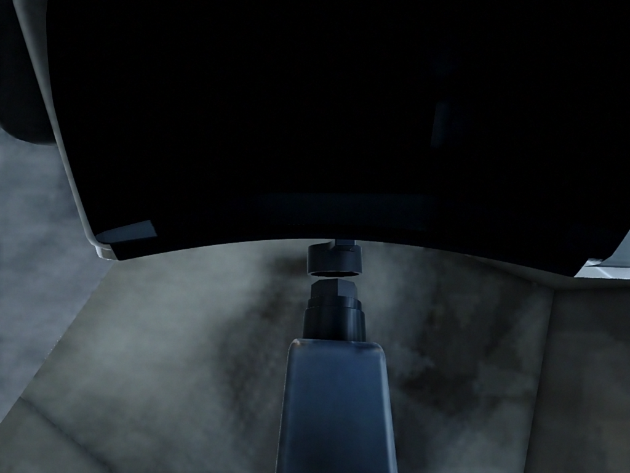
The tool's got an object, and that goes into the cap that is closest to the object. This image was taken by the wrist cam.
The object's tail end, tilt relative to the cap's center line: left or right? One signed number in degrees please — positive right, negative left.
-1

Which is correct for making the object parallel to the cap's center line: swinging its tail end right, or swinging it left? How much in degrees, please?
right, 1 degree

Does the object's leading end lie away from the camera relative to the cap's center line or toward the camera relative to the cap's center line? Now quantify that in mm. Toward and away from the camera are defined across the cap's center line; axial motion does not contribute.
Hard to tell from this view: probably between 3 mm toward and 17 mm away. A closer look or another angle would help.

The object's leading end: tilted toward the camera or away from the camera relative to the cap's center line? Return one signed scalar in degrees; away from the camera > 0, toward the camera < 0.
+15

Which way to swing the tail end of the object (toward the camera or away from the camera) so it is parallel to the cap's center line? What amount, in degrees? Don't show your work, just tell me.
away, 15 degrees
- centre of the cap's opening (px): (334, 274)
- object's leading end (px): (334, 286)
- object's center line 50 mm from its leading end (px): (333, 401)
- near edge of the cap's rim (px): (334, 271)
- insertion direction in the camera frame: [0.01, -0.96, 0.29]
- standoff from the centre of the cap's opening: 6 mm
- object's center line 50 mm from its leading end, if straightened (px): (336, 393)
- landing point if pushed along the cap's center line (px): (334, 274)
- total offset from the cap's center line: 2 mm
